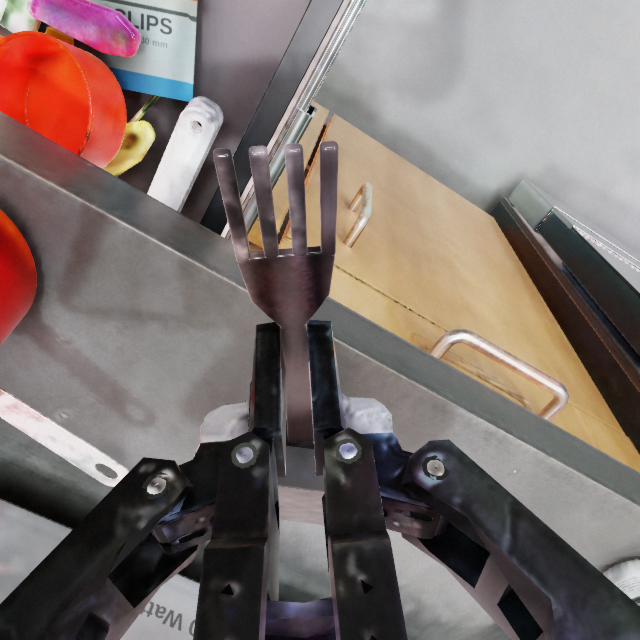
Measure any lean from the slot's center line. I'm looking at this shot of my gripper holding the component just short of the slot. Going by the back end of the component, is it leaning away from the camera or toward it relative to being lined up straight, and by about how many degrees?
Toward the camera, 6.9°
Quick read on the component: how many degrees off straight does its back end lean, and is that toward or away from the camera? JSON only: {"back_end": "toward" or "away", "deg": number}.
{"back_end": "toward", "deg": 6.9}
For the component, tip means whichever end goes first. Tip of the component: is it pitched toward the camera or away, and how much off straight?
Away, 6.9°
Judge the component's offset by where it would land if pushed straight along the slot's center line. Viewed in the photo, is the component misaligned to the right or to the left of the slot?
Right
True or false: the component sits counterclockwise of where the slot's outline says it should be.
True.
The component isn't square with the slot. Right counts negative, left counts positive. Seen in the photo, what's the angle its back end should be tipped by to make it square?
-3.0°
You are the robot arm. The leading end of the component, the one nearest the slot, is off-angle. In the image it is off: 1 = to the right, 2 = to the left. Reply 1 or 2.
1
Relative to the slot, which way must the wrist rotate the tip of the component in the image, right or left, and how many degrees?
Left, 3.0 degrees
